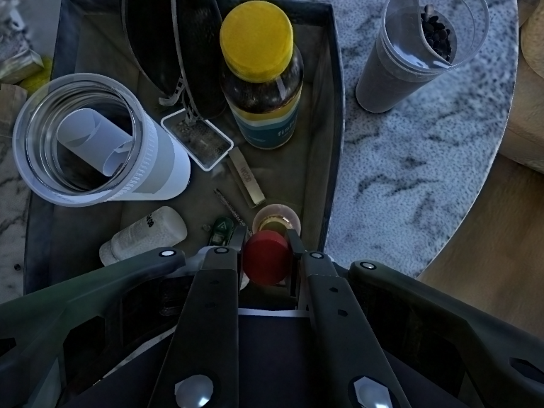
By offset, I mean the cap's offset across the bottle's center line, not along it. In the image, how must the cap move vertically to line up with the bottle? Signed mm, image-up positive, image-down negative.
+6.5 mm
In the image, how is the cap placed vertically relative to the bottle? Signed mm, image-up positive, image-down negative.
-6.5 mm
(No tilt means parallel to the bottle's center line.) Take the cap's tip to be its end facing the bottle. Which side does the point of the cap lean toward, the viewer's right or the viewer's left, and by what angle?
The viewer's left, 4°
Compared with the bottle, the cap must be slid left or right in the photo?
Right
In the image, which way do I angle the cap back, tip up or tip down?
Tip down
